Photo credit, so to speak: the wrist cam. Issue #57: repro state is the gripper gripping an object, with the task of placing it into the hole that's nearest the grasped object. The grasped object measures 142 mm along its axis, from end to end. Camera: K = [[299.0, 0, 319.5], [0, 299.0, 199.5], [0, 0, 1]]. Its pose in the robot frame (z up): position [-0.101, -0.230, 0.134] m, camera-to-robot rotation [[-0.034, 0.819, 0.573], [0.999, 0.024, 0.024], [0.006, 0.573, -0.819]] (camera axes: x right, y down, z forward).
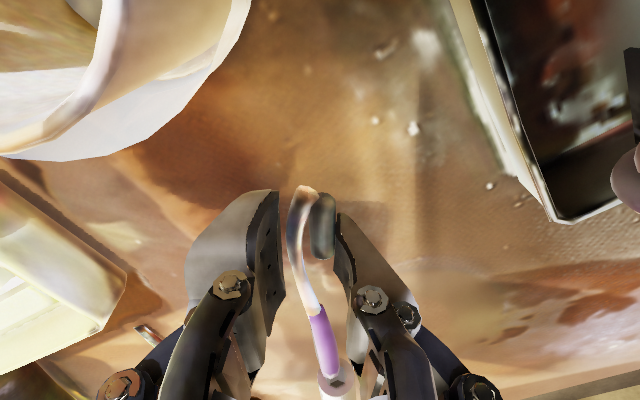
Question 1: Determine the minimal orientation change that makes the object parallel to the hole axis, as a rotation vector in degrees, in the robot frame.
[0, 1, 0]

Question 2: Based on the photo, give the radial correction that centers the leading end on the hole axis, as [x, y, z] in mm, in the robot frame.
[-0.4, 3.3, 4.3]

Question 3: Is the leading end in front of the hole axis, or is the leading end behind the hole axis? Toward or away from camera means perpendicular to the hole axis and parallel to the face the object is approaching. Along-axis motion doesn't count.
Behind

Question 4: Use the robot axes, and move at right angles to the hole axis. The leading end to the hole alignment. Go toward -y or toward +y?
+y

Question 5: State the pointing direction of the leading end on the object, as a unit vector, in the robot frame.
[0.99, 0.14, 0.01]

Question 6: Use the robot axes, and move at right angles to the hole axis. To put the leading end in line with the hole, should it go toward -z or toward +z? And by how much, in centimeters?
+z, 0.43 cm
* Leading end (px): (330, 368)
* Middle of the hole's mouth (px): (335, 375)
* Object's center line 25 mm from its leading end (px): (327, 348)
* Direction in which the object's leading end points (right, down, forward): [0.10, 0.82, 0.56]
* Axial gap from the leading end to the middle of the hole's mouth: 0.07 cm
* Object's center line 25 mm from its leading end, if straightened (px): (327, 348)
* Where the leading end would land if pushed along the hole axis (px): (330, 369)
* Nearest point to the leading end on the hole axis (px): (335, 375)
